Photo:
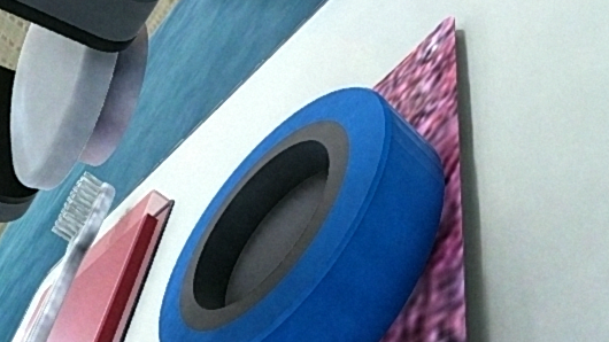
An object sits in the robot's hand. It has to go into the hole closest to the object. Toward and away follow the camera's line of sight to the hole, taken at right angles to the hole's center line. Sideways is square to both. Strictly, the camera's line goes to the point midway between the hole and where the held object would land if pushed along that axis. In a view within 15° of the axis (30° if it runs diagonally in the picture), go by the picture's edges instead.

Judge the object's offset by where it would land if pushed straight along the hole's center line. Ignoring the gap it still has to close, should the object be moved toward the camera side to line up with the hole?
No

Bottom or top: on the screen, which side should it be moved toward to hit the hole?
bottom

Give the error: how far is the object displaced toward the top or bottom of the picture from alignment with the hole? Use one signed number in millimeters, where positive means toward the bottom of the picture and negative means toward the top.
-2 mm

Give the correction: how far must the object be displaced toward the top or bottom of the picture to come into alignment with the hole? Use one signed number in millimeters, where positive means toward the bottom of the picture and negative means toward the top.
+2 mm

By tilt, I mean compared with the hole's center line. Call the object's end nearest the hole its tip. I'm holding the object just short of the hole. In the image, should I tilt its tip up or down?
Down

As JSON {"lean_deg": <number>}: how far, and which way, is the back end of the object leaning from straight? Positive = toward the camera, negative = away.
{"lean_deg": 13}

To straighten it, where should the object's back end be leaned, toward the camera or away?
It should be leaned away from the camera.
